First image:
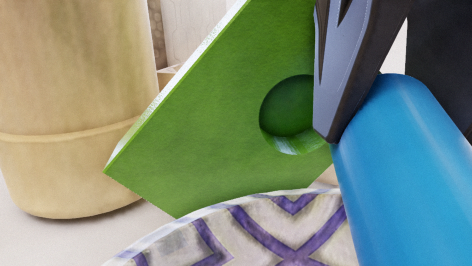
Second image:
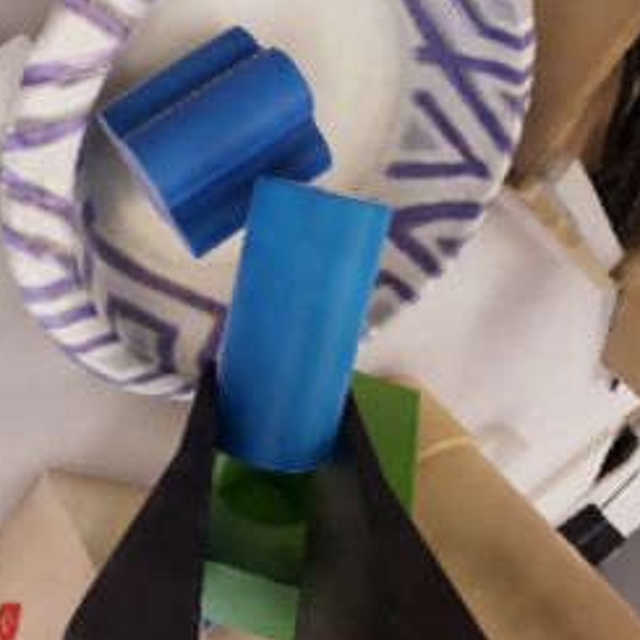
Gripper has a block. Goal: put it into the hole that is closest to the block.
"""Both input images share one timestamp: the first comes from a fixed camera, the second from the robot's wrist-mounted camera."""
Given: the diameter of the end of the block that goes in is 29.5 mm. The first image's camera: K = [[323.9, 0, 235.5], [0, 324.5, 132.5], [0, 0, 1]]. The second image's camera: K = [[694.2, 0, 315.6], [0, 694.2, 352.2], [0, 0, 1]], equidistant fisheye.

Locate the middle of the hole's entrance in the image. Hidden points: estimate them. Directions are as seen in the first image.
[300, 116]
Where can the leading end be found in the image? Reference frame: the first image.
[376, 117]
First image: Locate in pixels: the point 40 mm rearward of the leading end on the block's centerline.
[435, 245]
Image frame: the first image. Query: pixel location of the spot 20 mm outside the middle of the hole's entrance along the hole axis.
[319, 136]
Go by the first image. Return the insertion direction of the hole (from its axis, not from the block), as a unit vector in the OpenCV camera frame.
[-0.12, -0.37, 0.92]
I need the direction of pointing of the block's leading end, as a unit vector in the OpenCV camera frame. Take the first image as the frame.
[0.05, -0.64, 0.76]
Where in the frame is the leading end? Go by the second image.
[267, 442]
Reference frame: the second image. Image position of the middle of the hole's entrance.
[269, 481]
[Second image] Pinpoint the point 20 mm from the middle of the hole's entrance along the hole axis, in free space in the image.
[287, 430]
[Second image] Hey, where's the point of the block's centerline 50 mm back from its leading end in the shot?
[316, 229]
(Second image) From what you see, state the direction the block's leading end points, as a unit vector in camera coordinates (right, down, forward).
[-0.22, 0.94, 0.26]
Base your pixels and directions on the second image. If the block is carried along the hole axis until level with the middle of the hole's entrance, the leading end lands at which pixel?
[242, 517]
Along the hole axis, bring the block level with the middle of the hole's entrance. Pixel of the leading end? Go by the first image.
[336, 92]
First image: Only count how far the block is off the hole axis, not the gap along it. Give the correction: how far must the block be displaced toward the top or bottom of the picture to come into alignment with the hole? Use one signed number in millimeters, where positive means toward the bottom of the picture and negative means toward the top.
+8.6 mm
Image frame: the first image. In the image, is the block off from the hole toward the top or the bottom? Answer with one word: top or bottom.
top
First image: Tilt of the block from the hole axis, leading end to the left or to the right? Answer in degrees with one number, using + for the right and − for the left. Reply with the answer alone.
9.4
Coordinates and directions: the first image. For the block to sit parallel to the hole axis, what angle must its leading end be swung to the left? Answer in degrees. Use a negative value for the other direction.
9.4
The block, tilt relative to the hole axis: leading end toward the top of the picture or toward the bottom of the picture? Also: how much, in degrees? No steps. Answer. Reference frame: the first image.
Up, 18.2°
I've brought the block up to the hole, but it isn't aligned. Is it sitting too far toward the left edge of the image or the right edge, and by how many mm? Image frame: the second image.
The left edge, 3.6 mm
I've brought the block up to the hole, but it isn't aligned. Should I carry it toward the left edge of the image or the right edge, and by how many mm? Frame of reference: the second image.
The right edge, 3.6 mm
